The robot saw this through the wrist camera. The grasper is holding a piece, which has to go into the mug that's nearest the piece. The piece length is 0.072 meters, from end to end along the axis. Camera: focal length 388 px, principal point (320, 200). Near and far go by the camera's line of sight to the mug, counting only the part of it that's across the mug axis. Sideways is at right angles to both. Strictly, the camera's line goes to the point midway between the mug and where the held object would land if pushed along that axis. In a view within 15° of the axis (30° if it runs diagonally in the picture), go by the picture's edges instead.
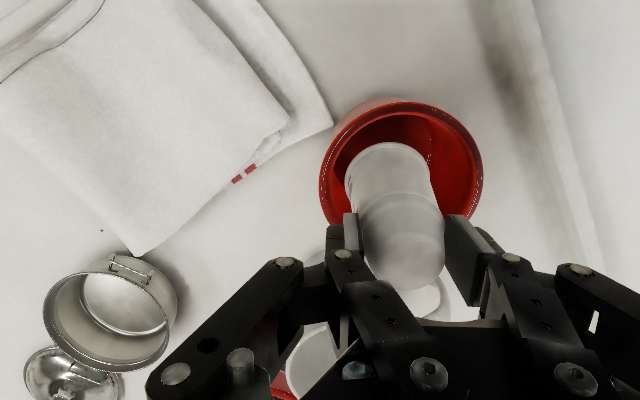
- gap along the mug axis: 4.5 mm
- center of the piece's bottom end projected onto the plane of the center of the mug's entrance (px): (385, 178)

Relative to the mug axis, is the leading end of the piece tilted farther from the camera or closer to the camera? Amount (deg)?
7° closer

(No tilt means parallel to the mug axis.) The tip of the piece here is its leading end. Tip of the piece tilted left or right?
Right

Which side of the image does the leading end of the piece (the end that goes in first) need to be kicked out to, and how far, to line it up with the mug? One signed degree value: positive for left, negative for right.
5°

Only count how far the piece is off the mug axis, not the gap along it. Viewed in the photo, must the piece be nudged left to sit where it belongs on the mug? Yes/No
No

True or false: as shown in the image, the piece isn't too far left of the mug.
False

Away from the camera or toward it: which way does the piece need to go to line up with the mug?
away

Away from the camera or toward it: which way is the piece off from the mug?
toward
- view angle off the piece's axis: 29°
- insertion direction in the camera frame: [0.01, -0.37, 0.93]
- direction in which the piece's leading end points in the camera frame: [0.03, -0.51, 0.86]
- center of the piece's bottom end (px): (386, 180)
